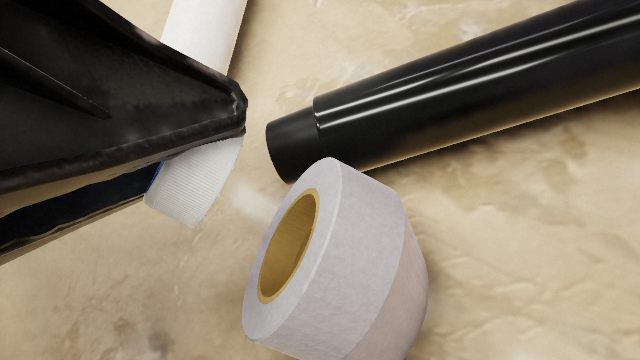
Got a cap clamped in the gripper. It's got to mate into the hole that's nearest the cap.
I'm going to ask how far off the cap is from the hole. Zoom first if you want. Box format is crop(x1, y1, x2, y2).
crop(140, 110, 390, 360)
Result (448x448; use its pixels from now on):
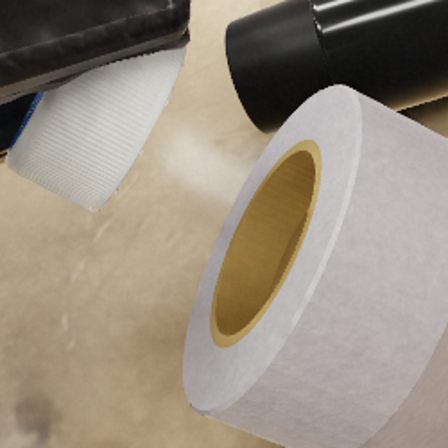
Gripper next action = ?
Move the cap 8 mm down in the image and 4 mm towards the camera. Then push it straight in.
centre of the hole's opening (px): [263, 240]
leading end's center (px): [140, 124]
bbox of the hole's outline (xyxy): [215, 150, 315, 335]
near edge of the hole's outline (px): [291, 257]
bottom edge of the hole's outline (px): [220, 333]
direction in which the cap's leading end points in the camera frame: [0.84, 0.46, 0.30]
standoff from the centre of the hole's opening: 25 mm
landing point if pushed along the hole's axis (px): [279, 190]
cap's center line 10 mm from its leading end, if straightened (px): [80, 95]
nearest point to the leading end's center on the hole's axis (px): [119, 175]
